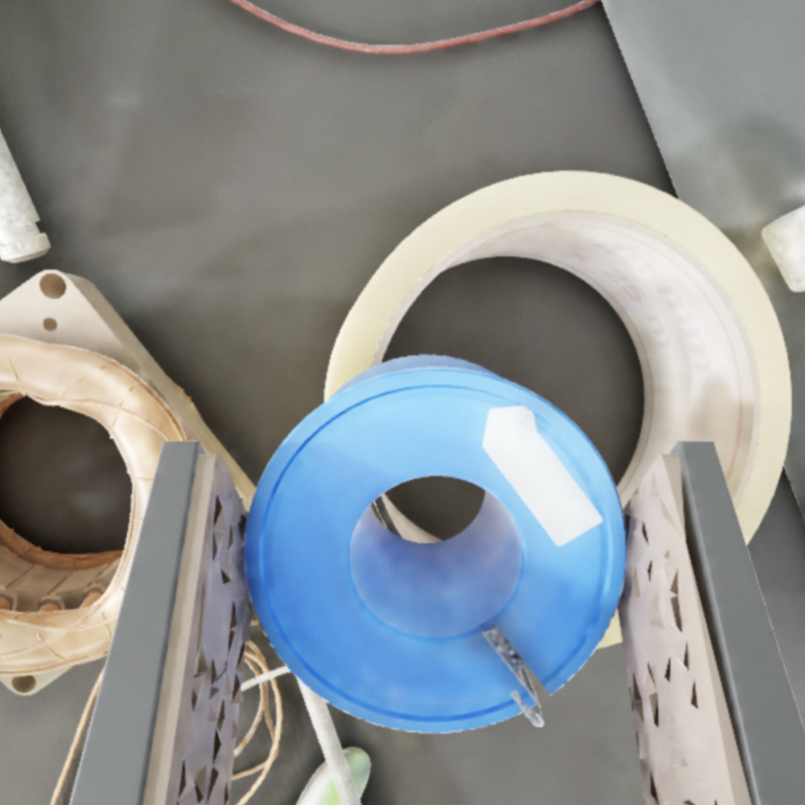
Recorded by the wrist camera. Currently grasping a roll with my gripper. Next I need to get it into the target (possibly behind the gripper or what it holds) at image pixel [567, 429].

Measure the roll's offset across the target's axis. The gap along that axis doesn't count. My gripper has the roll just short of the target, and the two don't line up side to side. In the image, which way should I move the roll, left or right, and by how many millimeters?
Right, 29 mm

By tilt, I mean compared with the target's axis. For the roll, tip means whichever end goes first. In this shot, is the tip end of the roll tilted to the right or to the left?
It's tilted to the right.

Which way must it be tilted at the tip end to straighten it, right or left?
left

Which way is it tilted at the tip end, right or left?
right

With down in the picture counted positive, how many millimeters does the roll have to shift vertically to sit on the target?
-10 mm
